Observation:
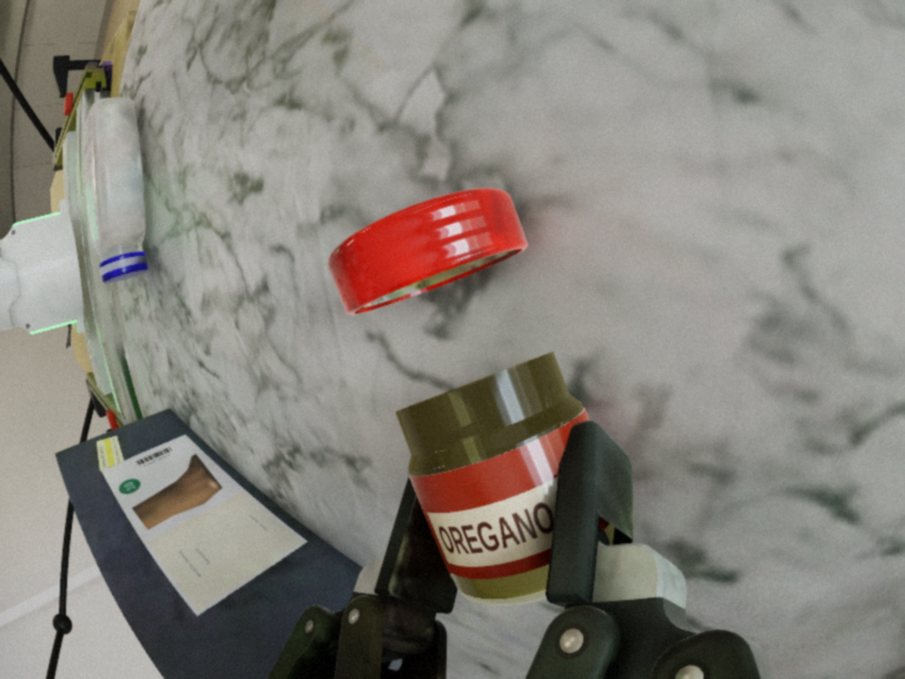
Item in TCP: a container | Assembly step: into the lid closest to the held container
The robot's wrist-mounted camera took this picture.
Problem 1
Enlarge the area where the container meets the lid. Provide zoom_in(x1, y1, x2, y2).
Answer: zoom_in(120, 129, 670, 679)
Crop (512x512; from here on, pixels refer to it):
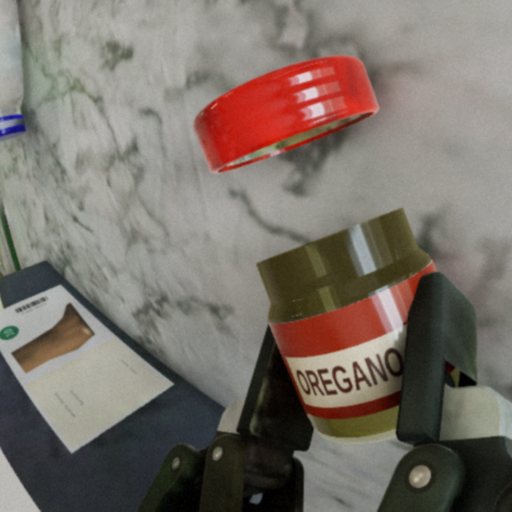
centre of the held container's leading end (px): [329, 235]
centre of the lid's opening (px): [295, 142]
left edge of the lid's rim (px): [218, 172]
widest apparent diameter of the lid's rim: 166 px
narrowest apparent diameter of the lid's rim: 13 px
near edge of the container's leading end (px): [328, 234]
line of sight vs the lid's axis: 86°
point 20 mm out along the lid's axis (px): [324, 218]
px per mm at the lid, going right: 4.1
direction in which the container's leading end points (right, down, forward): [-0.35, -0.93, 0.13]
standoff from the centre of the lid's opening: 25 mm
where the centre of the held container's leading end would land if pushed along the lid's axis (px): [294, 143]

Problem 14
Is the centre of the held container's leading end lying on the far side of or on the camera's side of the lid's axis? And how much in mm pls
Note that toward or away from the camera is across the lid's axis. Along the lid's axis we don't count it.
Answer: Can't tell exactly from this view: probably between 8 mm to the camera's side and 8 mm to the far side. I'd look again from closer, or from another side.

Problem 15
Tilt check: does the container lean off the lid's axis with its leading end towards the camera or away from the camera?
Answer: away

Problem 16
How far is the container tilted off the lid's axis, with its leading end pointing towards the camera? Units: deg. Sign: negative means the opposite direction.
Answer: -11
